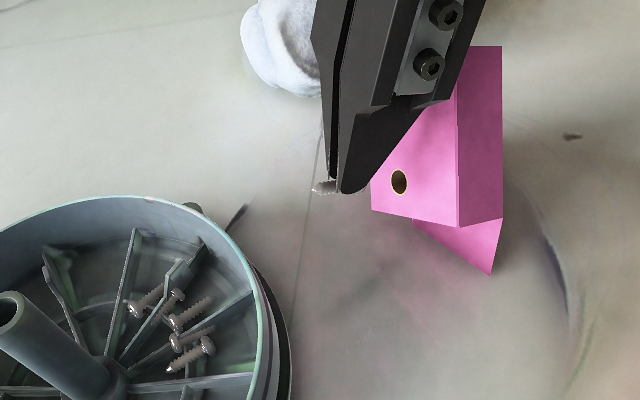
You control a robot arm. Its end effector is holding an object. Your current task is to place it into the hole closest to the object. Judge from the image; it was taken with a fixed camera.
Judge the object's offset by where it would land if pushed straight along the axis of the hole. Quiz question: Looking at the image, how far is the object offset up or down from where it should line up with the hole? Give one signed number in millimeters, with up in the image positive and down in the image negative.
+1.5 mm
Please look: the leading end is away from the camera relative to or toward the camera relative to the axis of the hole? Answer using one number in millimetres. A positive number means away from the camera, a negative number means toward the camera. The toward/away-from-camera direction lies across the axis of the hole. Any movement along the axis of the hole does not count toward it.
-4.3
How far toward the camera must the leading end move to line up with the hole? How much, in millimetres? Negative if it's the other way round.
-4.3
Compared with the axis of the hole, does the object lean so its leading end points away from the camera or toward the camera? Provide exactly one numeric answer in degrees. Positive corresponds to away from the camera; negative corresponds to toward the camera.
-0.7
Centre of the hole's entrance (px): (398, 182)
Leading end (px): (362, 182)
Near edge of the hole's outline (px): (406, 180)
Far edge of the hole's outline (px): (391, 183)
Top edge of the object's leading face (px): (360, 171)
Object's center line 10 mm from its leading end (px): (329, 187)
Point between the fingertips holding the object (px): (338, 192)
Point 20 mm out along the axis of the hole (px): (340, 191)
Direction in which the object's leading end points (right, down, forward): [0.85, -0.14, 0.50]
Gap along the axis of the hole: 15.7 mm
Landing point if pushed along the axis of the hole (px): (407, 175)
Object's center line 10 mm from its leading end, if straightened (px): (330, 187)
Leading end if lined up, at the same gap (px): (353, 189)
